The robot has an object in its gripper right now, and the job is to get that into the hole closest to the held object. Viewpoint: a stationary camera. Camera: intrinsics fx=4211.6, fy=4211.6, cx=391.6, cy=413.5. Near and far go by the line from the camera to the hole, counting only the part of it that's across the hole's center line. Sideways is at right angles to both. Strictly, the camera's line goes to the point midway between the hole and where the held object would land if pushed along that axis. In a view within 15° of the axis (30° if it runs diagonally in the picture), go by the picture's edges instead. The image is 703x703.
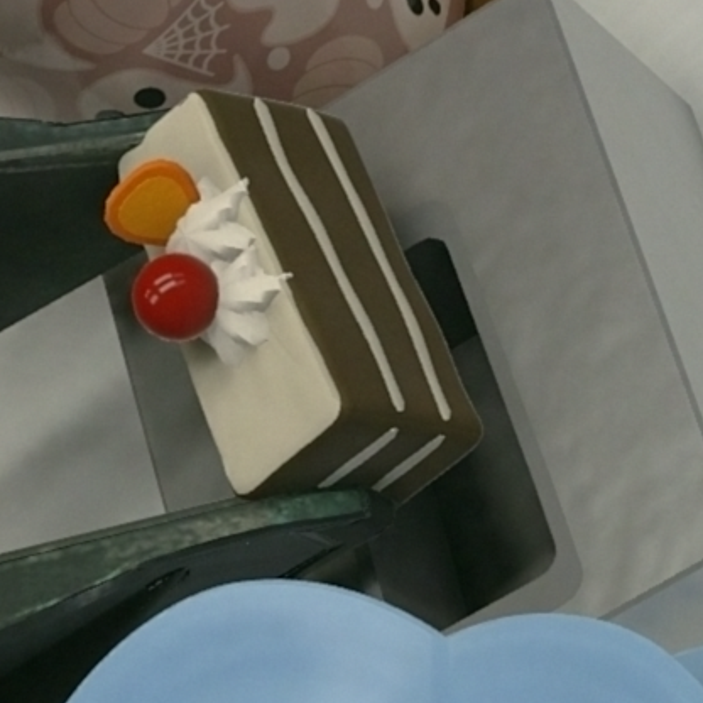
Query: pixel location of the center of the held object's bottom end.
[368, 316]
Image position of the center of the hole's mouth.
[424, 436]
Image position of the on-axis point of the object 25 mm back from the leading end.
[262, 294]
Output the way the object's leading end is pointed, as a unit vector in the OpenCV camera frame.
[0.66, 0.12, 0.74]
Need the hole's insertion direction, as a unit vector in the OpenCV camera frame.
[0.53, 0.37, 0.76]
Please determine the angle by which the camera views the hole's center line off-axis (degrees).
40
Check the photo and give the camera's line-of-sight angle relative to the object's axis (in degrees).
43
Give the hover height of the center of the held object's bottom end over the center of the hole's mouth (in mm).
9.2
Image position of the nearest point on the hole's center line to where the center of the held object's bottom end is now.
[394, 415]
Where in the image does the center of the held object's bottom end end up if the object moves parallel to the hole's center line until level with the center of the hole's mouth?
[398, 338]
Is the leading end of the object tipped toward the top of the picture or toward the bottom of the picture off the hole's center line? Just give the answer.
Up
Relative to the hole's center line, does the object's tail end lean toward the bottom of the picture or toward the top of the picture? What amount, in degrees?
17° down
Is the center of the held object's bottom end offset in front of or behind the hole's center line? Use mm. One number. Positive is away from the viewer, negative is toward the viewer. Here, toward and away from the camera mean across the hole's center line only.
16.6
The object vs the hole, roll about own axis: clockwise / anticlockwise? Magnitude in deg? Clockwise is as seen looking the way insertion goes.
0°
